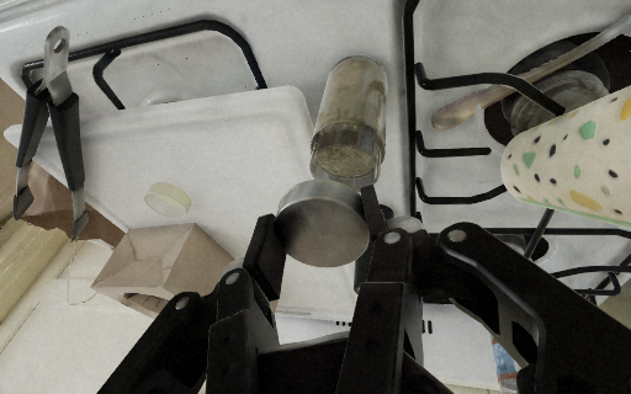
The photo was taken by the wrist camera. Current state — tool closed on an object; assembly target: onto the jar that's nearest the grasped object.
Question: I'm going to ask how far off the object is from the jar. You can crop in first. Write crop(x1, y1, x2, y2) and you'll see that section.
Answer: crop(250, 110, 430, 290)
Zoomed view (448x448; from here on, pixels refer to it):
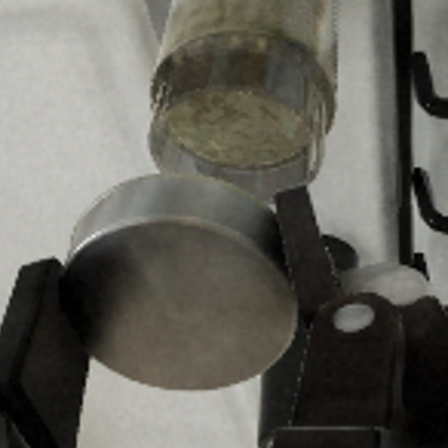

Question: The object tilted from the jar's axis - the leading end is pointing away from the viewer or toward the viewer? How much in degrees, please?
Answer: Away, 14 degrees

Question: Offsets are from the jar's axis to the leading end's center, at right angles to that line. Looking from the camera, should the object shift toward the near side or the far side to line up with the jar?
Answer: Near side

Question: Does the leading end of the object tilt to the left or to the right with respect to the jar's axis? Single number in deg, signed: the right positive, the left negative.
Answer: -1

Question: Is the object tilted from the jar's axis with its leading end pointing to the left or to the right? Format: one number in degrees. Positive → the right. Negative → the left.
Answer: -1

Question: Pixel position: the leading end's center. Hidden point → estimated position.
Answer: (183, 266)

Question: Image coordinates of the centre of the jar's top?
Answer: (234, 152)

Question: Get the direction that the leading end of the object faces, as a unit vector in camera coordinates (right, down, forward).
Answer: [0.14, -0.60, 0.79]

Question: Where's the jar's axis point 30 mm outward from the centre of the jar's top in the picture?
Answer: (218, 262)

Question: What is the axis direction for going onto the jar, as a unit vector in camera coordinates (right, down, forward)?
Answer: [0.16, -0.77, 0.62]

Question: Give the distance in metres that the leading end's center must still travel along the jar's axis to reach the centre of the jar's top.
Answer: 0.0302 m

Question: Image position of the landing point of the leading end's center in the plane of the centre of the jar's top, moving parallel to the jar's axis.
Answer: (203, 156)

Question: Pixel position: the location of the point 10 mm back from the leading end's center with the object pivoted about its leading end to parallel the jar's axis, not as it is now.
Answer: (175, 308)
